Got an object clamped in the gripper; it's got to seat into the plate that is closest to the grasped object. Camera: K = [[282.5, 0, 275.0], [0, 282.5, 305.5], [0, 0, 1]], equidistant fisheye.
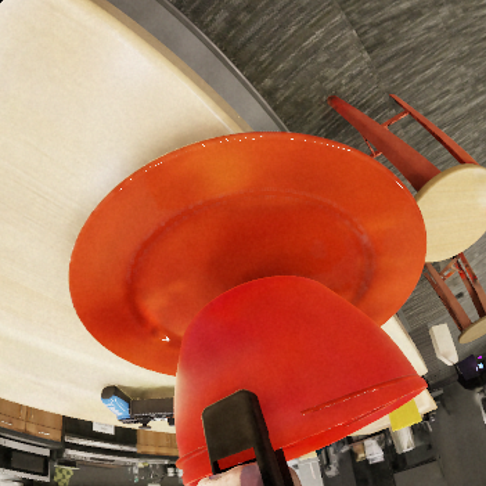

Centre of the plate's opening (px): (255, 316)
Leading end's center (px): (261, 326)
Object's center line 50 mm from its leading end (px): (290, 396)
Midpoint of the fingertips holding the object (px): (232, 401)
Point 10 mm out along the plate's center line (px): (257, 328)
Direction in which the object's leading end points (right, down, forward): [-0.34, -0.77, 0.53]
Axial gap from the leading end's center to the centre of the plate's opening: 16.6 mm
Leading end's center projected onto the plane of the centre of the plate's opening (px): (257, 305)
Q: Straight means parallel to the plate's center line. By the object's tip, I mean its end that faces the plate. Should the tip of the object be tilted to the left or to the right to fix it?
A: The tip should be tilted to the right.
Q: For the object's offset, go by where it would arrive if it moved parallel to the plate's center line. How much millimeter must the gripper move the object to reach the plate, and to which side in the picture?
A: 2.9 mm to the left
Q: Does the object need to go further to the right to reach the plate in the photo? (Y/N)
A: N
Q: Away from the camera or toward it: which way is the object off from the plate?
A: toward
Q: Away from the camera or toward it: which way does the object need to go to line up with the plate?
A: away
